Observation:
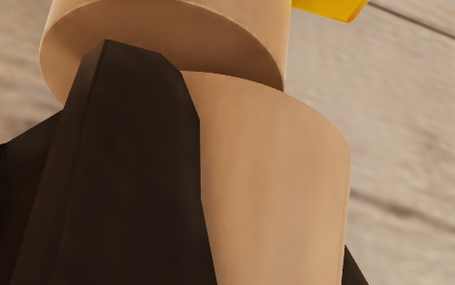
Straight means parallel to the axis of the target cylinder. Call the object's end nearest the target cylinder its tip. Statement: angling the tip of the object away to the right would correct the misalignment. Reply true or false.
false

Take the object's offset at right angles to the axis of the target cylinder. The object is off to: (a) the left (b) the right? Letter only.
b

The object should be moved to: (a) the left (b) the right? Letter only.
a

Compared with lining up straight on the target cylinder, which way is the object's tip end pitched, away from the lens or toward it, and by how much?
Toward the lens, 3°

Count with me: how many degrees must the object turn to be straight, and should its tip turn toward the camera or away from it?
3 degrees, away from the camera.

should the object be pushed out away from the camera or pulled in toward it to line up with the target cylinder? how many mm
pushed out away from the camera, 2.2 mm

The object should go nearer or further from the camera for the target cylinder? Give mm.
Further, 2.2 mm.

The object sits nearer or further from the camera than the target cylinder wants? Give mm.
Nearer, 2.2 mm.
